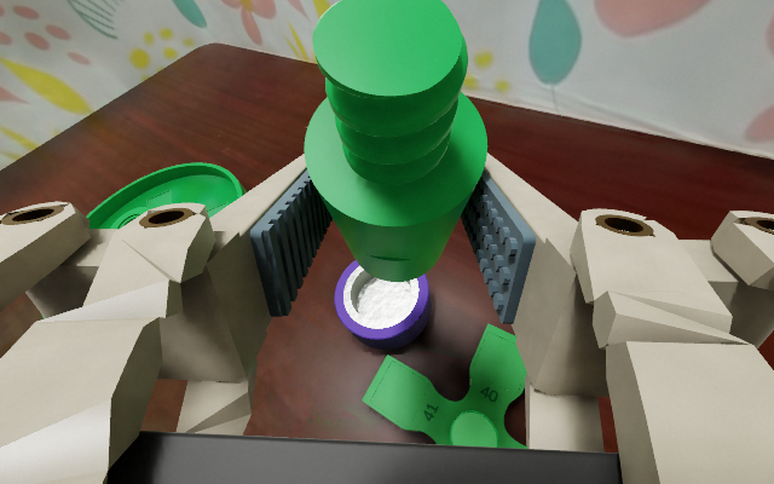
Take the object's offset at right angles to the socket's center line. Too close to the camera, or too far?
Too close.

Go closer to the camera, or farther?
Farther.

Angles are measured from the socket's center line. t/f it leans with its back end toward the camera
true

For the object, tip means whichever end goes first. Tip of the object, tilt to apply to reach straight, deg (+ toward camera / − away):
18°

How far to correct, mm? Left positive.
19.2 mm

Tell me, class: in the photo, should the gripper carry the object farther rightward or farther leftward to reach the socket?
It should carry it farther leftward.

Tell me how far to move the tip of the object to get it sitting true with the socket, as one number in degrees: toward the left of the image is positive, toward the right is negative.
-2°
